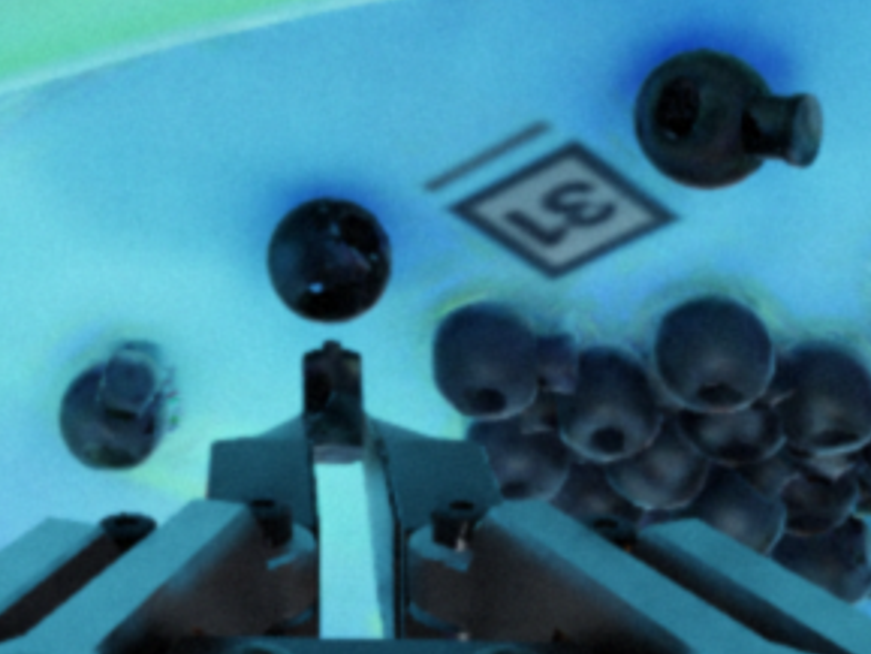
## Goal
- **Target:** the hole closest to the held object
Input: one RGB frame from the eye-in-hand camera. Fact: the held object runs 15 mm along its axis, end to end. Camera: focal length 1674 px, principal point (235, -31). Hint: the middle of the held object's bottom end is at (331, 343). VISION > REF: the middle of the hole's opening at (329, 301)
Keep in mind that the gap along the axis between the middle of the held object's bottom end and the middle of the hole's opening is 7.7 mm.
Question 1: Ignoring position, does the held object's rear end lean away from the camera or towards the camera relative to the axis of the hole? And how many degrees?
Away, 11.9°

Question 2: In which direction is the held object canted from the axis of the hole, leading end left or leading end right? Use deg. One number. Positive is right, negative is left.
-0.7

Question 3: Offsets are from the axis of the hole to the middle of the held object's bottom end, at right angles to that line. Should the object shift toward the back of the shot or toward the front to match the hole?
Toward the back

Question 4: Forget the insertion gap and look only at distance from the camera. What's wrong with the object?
Too close to the camera.

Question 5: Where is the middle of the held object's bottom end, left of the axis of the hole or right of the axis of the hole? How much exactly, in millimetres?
Right, 0.1 mm
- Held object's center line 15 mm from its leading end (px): (334, 452)
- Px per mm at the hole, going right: 7.1
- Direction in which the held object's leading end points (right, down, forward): [0.00, -0.84, 0.54]
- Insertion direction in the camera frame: [0.03, -0.71, 0.70]
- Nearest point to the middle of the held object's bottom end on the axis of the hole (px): (330, 349)
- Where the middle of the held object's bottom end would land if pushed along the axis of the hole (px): (330, 295)
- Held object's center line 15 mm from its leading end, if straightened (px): (332, 443)
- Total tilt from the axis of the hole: 11.9°
